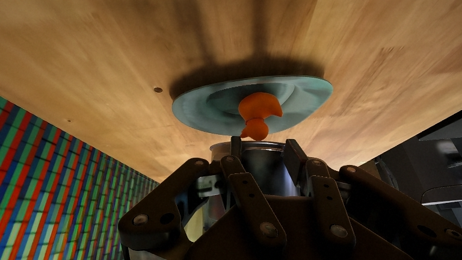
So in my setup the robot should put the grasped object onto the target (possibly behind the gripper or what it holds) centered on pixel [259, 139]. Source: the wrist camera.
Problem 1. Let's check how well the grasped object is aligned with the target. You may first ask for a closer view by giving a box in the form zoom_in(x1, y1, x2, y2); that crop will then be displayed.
zoom_in(160, 50, 310, 200)
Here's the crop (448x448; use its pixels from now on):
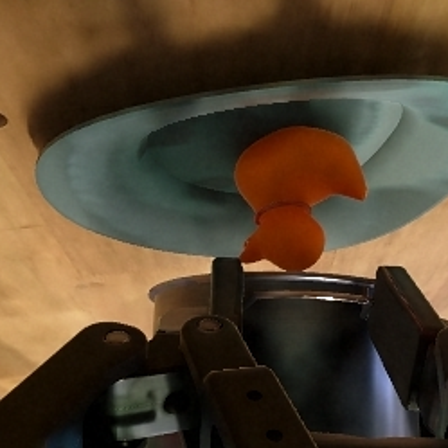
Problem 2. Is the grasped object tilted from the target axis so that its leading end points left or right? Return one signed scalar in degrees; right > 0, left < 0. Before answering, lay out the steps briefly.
Leading end at x=281, y=298
20 mm back along its center line: x=281, y=354
If it were straight, that would be at x=289, y=352
The difference has a component of 8.9 px left
At about 2.88 px/mm, that's 8.9 / 2.88 = 3.1 mm
Its tail end leans asin(3.1 / 20) = 9° that way, so its leading end points right
Answer: 9
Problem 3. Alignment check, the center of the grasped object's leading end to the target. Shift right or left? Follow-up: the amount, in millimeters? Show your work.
Leading end at x=281, y=298, target at x=297, y=266
Gap along the axis ≈ 10.8 mm
Pushed straight on, it lands at x=277, y=271
Its miss has a component of 20.3 px left
Scale that way ≈ 2.75 px/mm
Offset = 20.3 / 2.75 = 7.4 mm
Answer: 7.4 mm right
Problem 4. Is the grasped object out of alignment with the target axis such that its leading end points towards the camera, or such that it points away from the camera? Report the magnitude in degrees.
9° towards
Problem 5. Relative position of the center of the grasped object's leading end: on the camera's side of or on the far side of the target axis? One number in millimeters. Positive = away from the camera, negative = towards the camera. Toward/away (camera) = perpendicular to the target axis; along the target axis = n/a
1.4
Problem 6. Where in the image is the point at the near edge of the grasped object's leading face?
x=269, y=268
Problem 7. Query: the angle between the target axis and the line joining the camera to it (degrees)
68
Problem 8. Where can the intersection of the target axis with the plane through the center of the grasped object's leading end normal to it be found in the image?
x=301, y=294
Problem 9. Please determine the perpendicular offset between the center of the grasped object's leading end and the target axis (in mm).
7.5
